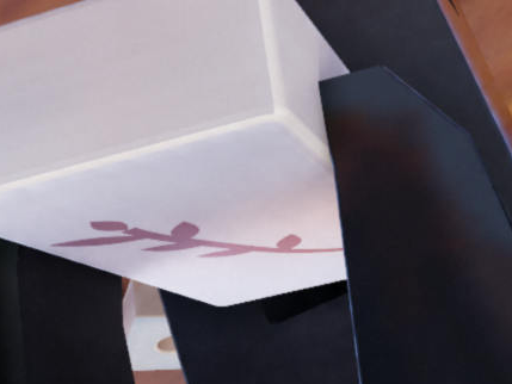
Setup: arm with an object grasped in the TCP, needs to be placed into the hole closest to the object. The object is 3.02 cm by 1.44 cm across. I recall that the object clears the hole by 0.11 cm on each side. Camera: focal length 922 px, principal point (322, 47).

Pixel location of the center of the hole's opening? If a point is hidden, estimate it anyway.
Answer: (348, 227)

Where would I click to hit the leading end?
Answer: (316, 231)

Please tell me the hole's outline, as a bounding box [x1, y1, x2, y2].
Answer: [233, 127, 474, 327]

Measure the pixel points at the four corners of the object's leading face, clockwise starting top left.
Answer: (207, 205), (414, 154), (437, 260), (218, 309)

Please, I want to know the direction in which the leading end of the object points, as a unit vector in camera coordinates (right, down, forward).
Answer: [0.29, 0.37, 0.88]

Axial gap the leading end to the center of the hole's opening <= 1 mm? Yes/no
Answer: no

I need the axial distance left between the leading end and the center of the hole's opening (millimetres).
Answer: 10

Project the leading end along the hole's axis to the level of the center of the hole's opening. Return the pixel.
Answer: (339, 238)

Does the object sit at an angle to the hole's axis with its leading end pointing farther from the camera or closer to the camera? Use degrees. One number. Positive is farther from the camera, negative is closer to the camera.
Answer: 1

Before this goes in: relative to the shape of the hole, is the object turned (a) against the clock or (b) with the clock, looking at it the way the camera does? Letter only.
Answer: b

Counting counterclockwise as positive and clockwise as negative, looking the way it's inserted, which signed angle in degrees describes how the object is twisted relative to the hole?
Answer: -11°

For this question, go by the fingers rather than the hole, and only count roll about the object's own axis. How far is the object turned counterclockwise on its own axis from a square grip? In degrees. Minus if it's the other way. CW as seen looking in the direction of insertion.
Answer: 0

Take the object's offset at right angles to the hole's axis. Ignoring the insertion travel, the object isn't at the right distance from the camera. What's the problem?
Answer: It's too far from the camera.
